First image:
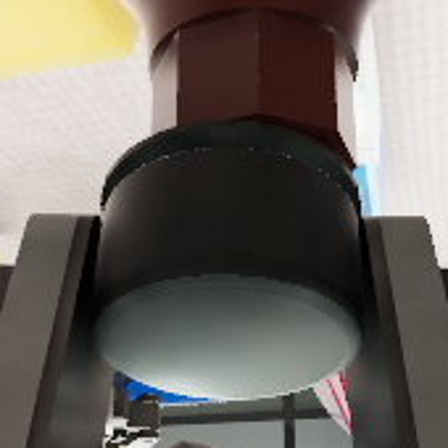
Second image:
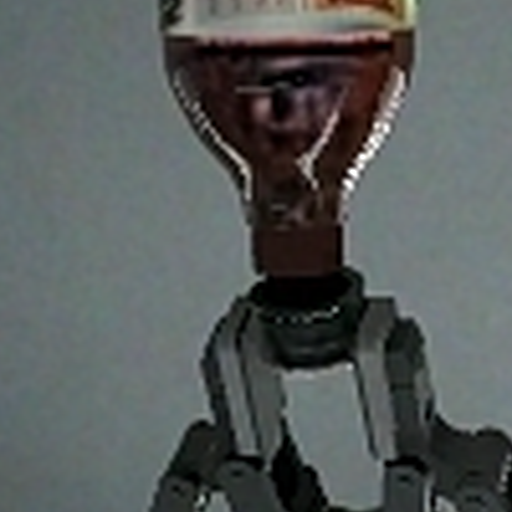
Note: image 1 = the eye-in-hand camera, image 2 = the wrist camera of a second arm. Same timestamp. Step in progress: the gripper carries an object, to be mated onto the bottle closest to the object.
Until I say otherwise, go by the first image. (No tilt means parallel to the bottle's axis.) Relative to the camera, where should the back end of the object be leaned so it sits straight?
Away from the camera

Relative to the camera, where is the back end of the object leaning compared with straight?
Toward the camera

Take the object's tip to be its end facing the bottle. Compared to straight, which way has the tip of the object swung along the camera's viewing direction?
Away from the camera

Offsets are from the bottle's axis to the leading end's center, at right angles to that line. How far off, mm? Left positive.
3 mm

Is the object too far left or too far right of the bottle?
left

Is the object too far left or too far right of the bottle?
left

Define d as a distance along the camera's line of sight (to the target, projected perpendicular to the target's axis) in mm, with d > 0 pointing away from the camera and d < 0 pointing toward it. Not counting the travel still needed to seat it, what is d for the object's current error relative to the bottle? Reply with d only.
2

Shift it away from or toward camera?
Toward
